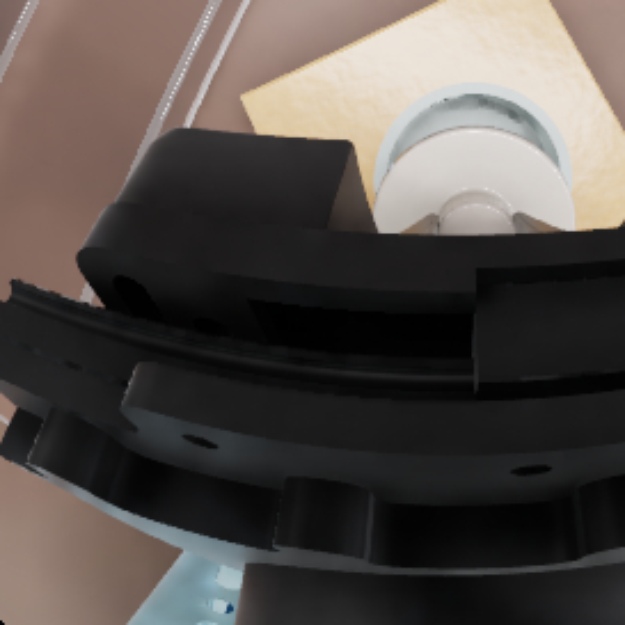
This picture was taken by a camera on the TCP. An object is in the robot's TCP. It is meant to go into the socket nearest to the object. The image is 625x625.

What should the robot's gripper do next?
Swing the object's rear end 7° right, pivoting on its leading end. Move the object 5.8 mm right and 11.6 mm toward the top of the picture. Then guide it straight in.
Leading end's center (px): [473, 223]
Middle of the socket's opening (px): [475, 180]
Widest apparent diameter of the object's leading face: 203 px
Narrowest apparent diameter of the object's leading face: 190 px
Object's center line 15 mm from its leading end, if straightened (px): [481, 230]
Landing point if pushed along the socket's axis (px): [459, 211]
